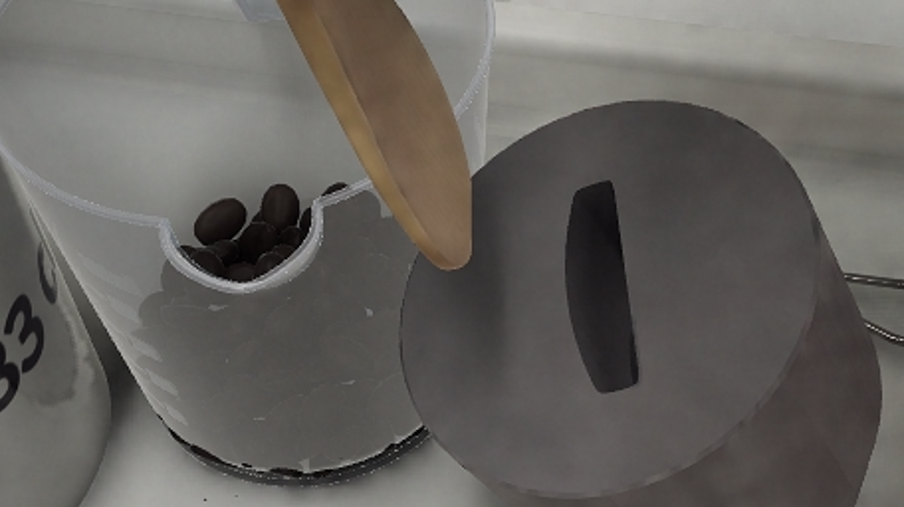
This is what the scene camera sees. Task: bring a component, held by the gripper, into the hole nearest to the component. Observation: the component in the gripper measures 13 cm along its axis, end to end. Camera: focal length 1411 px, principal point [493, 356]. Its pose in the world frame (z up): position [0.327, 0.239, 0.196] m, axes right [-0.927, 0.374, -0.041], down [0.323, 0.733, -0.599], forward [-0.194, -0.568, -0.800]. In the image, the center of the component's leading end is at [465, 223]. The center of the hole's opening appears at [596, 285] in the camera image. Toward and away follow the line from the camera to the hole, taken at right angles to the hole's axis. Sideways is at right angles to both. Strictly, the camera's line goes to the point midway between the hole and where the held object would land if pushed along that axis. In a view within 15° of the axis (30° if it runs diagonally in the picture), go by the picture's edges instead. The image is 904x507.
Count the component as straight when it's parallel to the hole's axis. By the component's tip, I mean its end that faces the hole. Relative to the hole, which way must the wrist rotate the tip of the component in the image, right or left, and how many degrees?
Right, 5 degrees
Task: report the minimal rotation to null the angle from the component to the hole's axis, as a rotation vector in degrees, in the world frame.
[-5, 5, 2]
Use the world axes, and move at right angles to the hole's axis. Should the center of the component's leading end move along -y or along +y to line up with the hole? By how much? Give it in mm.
0 mm
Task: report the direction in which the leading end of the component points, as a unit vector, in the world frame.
[-0.32, 0.09, -0.94]
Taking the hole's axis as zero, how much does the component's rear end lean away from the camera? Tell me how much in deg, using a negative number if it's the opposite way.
5
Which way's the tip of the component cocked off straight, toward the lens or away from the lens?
Toward
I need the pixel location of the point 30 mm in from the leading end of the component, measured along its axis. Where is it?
[363, 64]
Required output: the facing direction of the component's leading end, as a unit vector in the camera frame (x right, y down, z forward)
[0.37, 0.53, 0.76]
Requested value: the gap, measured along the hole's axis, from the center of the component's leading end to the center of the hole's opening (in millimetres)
28 mm
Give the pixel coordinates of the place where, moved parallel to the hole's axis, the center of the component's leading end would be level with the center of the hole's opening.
[546, 317]
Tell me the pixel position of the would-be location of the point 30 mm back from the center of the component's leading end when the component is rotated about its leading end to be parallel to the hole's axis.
[351, 91]
